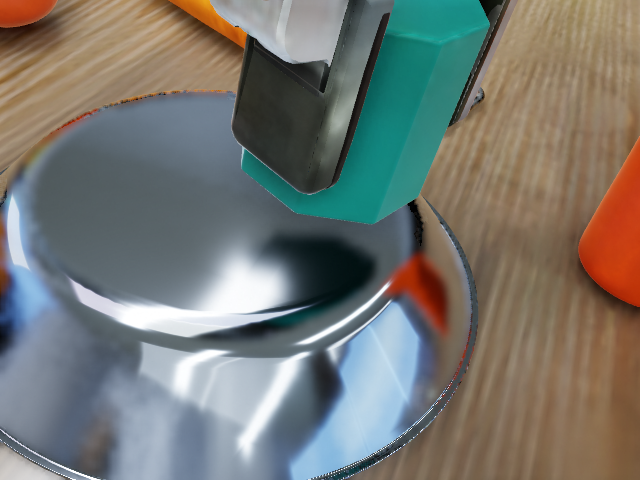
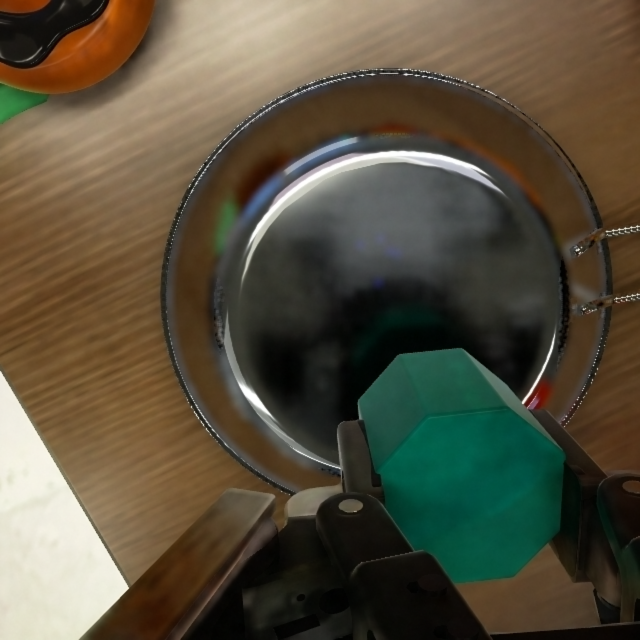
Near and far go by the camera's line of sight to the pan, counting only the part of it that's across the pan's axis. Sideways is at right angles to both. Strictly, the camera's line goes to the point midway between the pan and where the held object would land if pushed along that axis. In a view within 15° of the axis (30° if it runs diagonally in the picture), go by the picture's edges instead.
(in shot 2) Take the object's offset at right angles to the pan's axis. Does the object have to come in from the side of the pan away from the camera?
Yes
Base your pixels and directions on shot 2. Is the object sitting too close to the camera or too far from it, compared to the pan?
Too far
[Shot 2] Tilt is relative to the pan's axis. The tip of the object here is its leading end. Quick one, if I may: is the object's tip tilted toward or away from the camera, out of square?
Toward
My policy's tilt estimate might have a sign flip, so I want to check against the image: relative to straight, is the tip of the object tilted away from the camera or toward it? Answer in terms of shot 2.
The tip is tilted toward the camera.
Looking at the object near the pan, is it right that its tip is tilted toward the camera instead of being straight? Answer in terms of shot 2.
Yes
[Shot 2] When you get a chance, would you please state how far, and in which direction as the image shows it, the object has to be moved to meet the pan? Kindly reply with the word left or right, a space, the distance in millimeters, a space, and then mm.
left 1 mm
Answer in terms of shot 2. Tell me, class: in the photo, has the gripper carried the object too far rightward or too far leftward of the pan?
It has carried it too far rightward.
